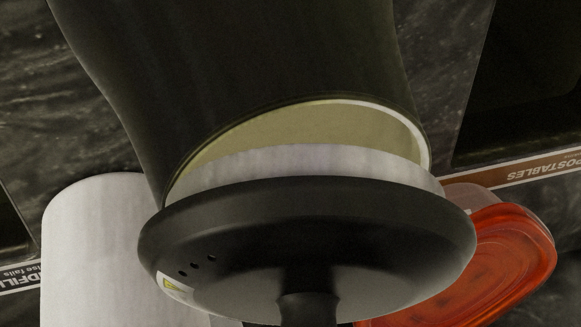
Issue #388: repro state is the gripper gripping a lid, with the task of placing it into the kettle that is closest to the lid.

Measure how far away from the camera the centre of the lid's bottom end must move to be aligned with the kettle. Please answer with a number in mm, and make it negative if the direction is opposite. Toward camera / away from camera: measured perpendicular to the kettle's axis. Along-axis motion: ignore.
19
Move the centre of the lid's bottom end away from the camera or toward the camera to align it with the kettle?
away
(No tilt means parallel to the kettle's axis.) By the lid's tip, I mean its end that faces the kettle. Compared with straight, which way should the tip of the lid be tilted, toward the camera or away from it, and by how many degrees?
Away from the camera, 10°
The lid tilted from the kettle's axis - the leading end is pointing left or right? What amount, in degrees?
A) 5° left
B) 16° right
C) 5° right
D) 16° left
B
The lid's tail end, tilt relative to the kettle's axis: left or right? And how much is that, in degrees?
left, 16°
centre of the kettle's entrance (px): [301, 202]
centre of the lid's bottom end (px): [304, 212]
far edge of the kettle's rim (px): [323, 264]
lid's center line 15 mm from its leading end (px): [306, 269]
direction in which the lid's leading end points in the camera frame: [-0.02, -0.88, 0.48]
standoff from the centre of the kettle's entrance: 17 mm
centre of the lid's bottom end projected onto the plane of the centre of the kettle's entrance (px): [287, 162]
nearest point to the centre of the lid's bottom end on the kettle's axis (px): [318, 250]
